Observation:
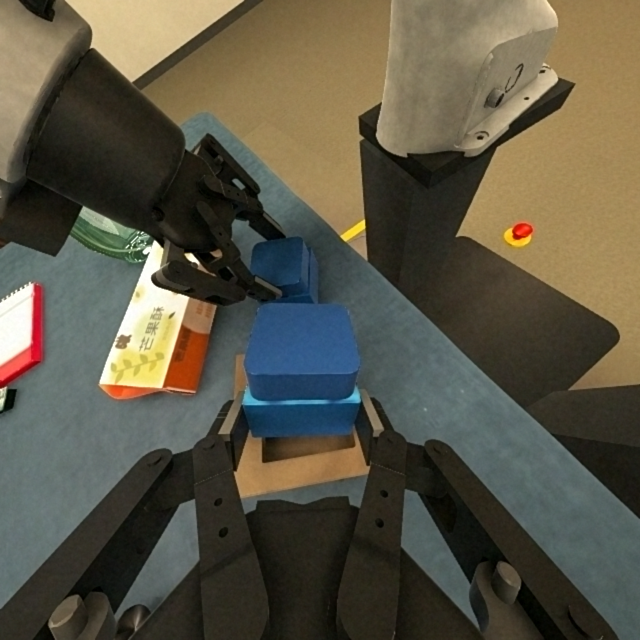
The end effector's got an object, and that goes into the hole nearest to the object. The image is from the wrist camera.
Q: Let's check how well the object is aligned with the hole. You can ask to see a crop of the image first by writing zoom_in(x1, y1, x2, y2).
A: zoom_in(240, 320, 440, 520)
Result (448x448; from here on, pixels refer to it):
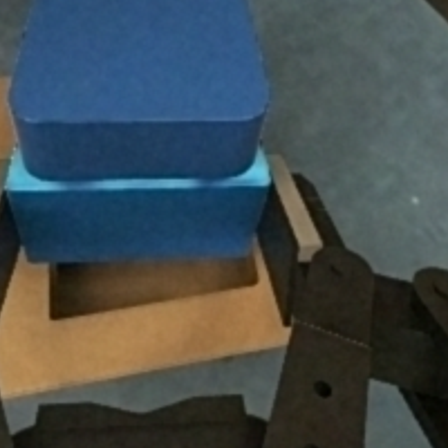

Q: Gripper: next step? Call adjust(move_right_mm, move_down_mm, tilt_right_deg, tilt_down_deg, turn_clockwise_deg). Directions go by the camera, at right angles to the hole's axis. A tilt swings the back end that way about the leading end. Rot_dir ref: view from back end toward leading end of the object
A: adjust(1.6, 6.6, -1, 16, -6)
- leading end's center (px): (140, 161)
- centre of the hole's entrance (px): (145, 192)
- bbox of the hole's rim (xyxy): [47, 93, 260, 321]
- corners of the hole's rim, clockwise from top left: (47, 114), (219, 93), (260, 284), (48, 321)
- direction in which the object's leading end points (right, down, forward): [-0.05, 0.78, 0.62]
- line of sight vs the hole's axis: 14°
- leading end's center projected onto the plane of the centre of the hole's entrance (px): (141, 173)
